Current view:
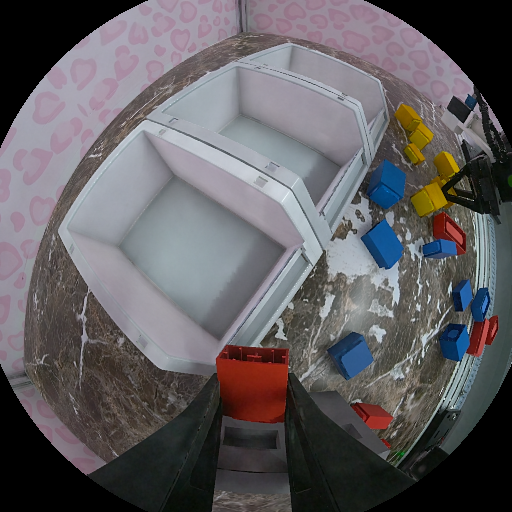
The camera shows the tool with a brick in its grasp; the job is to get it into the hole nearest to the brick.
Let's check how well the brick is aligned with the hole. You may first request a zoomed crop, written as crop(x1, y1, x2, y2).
crop(140, 312, 340, 512)
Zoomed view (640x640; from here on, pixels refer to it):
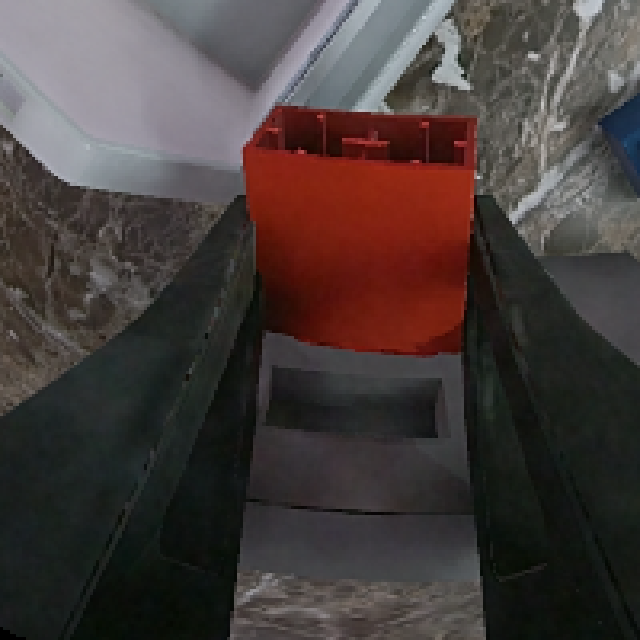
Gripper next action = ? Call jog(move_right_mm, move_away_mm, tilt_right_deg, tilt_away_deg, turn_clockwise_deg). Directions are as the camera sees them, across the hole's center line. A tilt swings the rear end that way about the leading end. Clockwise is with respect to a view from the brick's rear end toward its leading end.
jog(-0.7, 5.7, 5, 11, -10)
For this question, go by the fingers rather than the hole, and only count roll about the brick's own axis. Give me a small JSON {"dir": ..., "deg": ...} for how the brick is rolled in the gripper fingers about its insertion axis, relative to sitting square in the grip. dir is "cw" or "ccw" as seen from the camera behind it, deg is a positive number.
{"dir": "cw", "deg": 9.6}
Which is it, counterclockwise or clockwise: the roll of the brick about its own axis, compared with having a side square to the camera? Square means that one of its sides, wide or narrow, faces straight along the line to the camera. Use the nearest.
clockwise
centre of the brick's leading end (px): (369, 332)
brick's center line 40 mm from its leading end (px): (365, 153)
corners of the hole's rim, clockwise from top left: (271, 365), (441, 378), (451, 438), (256, 424)
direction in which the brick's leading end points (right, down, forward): [0.01, 1.00, 0.00]
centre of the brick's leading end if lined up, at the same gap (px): (367, 315)
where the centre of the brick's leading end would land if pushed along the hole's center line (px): (356, 421)
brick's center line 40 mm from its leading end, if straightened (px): (393, 134)
